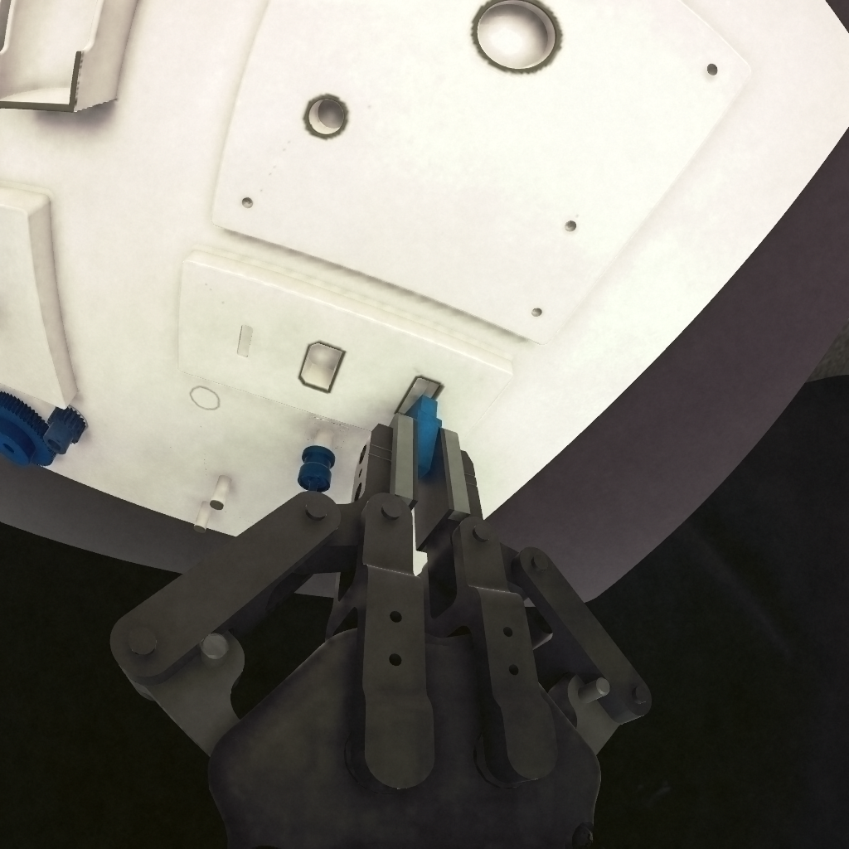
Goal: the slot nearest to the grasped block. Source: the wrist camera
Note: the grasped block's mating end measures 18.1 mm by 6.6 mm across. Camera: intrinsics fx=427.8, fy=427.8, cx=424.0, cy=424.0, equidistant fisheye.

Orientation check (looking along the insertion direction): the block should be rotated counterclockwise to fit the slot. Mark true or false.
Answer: True
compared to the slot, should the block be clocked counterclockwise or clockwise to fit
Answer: counterclockwise
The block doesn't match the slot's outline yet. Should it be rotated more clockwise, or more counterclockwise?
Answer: It should be rotated more counterclockwise.
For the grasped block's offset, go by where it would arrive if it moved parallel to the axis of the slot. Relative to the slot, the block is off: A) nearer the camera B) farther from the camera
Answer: B
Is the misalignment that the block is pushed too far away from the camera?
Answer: Yes
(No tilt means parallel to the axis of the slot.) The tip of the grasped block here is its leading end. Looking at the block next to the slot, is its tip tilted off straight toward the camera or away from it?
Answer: Its tip is tilted off toward the camera.
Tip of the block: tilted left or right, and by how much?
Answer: Right by 3°
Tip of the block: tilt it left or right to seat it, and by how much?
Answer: Left by 3°
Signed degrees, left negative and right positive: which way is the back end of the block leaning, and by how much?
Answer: -3°
